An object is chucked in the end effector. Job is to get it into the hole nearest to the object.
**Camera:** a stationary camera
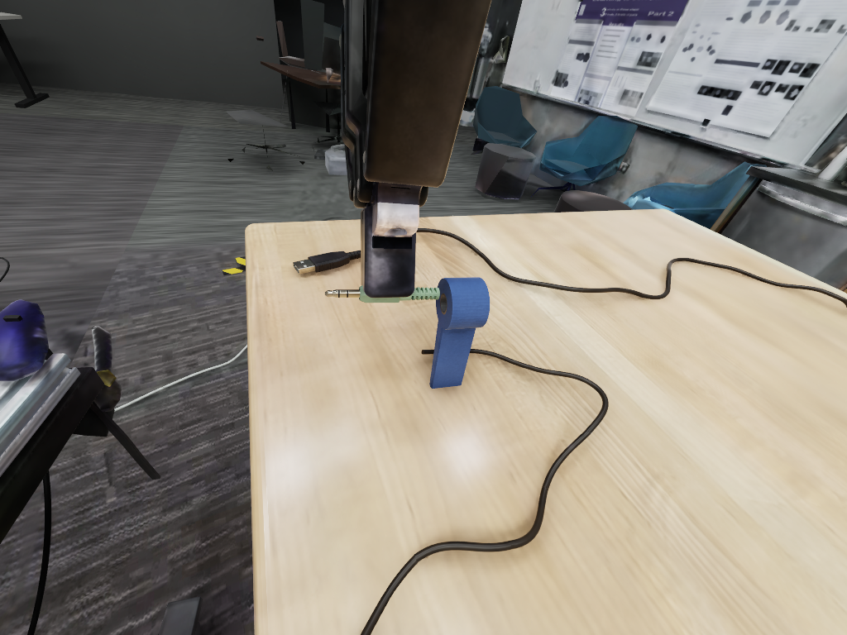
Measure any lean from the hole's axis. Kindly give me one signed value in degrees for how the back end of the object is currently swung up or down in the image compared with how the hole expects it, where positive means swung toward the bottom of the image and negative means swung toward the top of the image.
-2°
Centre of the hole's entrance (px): [443, 303]
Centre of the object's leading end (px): [437, 293]
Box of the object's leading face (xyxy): [435, 287, 440, 299]
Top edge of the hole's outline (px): [443, 295]
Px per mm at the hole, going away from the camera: 0.7
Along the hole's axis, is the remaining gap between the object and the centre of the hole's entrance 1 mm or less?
No
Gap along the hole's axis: 3 mm
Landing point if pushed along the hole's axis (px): [444, 293]
